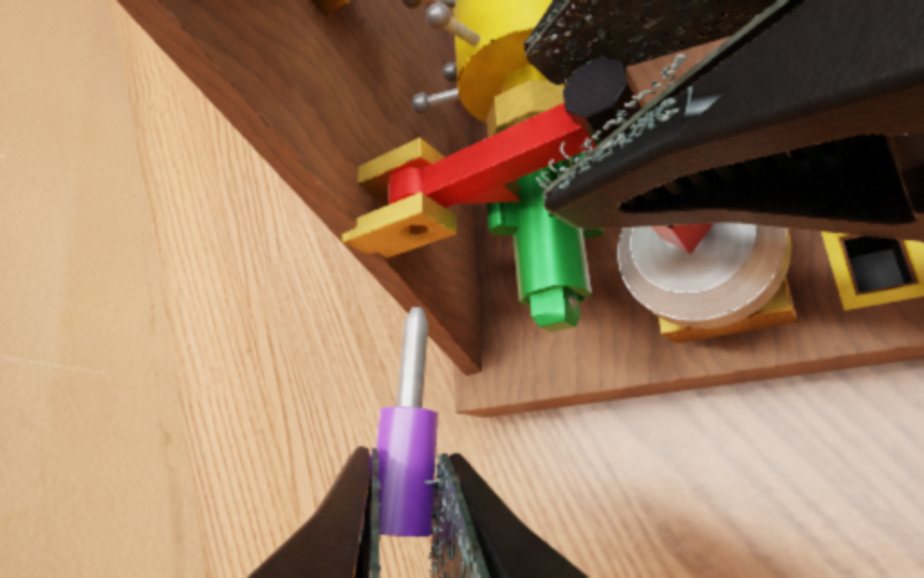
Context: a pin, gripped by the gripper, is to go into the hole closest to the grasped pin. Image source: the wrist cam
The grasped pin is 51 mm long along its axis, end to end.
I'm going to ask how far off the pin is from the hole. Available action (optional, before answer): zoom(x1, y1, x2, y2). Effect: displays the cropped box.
zoom(250, 110, 600, 460)
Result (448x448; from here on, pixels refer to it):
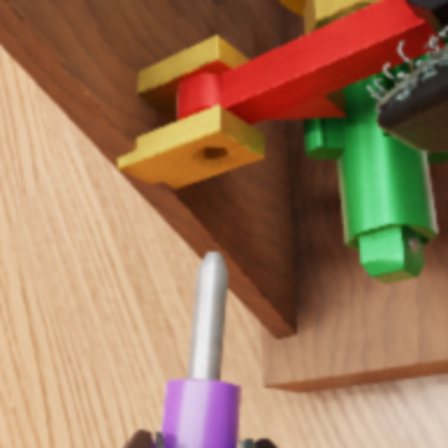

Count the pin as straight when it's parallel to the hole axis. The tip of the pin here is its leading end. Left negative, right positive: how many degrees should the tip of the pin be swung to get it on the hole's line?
-6°

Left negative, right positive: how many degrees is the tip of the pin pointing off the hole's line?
6°

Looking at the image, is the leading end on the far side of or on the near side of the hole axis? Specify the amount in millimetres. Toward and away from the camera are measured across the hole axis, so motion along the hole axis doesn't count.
5.7 mm to the near side

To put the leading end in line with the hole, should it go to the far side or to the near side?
Far side

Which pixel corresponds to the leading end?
x=214, y=253

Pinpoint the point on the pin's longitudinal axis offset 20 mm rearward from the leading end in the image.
x=205, y=357

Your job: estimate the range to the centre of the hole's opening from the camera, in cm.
15.4 cm

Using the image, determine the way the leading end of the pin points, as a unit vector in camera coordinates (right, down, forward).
[0.05, -0.93, 0.36]

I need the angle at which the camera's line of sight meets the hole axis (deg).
63

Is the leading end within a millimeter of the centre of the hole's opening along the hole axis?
No

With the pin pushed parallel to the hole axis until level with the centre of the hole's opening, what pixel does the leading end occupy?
x=212, y=143
